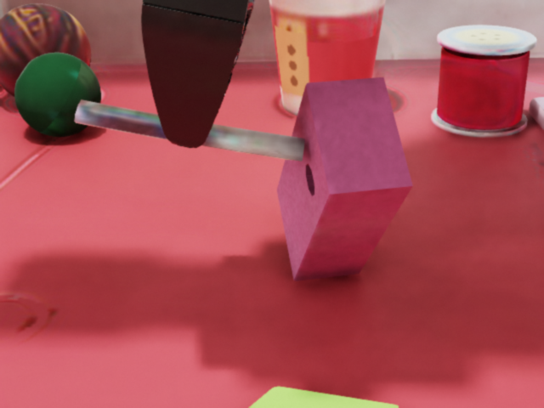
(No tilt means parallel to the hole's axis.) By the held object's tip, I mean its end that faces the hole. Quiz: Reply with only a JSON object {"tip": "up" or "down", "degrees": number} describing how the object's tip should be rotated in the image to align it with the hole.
{"tip": "up", "degrees": 15.1}
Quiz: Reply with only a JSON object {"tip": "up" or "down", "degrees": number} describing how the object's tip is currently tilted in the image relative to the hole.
{"tip": "down", "degrees": 15.1}
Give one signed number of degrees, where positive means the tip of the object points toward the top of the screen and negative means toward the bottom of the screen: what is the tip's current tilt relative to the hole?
-15.1
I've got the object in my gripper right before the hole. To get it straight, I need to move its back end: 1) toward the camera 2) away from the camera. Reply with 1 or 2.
1
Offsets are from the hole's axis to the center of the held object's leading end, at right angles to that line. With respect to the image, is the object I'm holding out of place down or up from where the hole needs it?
up
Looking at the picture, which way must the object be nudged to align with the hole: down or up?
Down
